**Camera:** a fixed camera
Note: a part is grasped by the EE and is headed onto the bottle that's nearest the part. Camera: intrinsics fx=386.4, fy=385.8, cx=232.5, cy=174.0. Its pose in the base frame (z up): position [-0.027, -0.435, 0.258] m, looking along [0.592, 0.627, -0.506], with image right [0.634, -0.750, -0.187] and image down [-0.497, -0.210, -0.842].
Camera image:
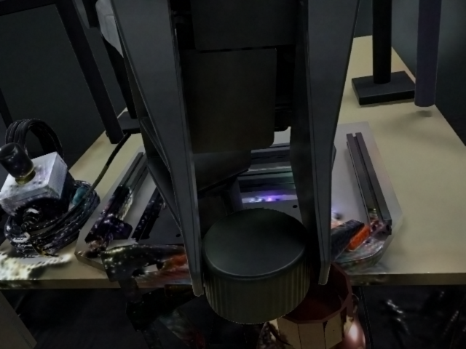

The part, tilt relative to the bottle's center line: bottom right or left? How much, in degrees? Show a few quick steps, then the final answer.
Bottom at [258, 284]
20 mm back along its center line: [256, 240]
If it were straight, that would be at [249, 242]
The difference has a component of 7.7 px right
At about 2.97 px/mm, that's 7.7 / 2.97 = 2.6 mm
Its tail end leans asin(2.6 / 20) = 7° that way, so its bottom points left
So: left, 7 degrees

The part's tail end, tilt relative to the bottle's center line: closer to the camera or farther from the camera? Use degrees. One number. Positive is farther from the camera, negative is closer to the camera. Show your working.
If it were straight, the part would be seen about 43° from end-on
It's seen about 45° from end-on
Its tail end leans 45 - 43 = 2° farther from the camera, so its bottom points closer to the camera
So: 2

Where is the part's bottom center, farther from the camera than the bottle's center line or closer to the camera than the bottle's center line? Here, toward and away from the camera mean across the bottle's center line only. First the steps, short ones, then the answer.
Bottom at [258, 284], bottle at [307, 287]
Gap along the axis ≈ 11.5 mm
Pushed straight on, it lands at [263, 305]
Its miss has a component of 11.8 px closer to the camera
Scale that way ≈ 2.08 px/mm
Offset = 11.8 / 2.08 = 5.7 mm
So: closer

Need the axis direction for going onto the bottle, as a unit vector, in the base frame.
[0.00, 0.00, -1.00]

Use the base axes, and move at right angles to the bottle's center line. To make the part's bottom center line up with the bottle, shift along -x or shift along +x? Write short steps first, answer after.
Move right ≈ 17.6 mm, along [0.66, -0.75, 0.00]
Move farther from the camera ≈ 5.7 mm, along [0.75, 0.66, 0.00]
x: 17.6 × 0.66 + 5.7 × 0.75 = 15.9 mm
So: +x

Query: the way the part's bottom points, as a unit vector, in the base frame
[-0.11, 0.08, -0.99]
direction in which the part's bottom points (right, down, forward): [0.06, 0.87, 0.48]
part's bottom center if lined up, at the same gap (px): [304, 265]
